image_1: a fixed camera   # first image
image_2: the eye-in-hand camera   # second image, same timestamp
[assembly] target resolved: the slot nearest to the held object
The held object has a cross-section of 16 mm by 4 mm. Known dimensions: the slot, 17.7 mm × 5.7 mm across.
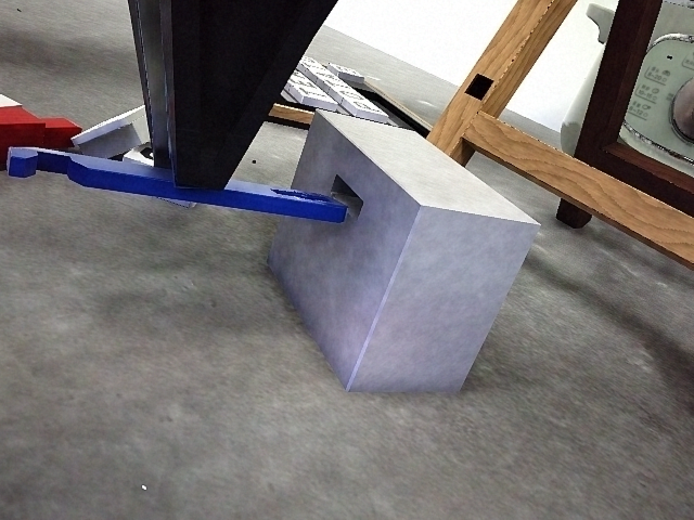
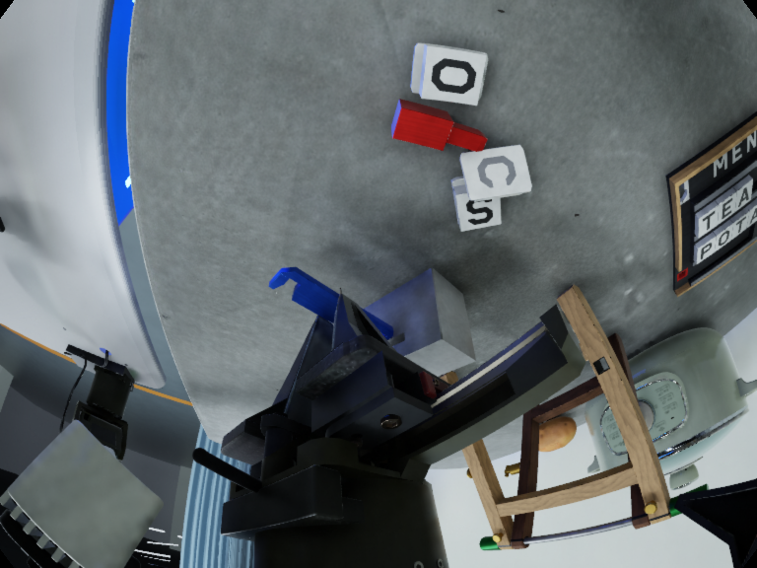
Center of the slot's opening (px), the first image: (346, 197)
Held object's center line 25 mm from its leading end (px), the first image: (248, 195)
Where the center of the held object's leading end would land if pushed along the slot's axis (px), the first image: (347, 210)

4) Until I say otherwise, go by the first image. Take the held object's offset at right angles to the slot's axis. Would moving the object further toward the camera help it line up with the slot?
No

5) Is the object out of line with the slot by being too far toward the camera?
Yes
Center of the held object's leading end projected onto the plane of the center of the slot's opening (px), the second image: (389, 339)
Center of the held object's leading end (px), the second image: (386, 338)
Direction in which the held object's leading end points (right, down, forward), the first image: [0.86, 0.10, 0.50]
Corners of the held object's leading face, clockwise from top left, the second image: (378, 341), (394, 329), (395, 334), (379, 346)
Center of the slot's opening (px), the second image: (393, 341)
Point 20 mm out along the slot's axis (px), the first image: (276, 185)
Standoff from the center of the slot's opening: 3 mm
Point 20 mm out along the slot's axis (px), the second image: (369, 328)

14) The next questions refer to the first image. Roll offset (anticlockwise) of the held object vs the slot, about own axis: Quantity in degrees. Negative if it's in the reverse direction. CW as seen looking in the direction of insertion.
+12

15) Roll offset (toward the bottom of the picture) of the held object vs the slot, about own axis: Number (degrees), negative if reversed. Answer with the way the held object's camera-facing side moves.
-12
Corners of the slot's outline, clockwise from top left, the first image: (336, 173), (364, 201), (356, 222), (330, 192)
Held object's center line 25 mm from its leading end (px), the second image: (356, 320)
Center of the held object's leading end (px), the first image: (338, 209)
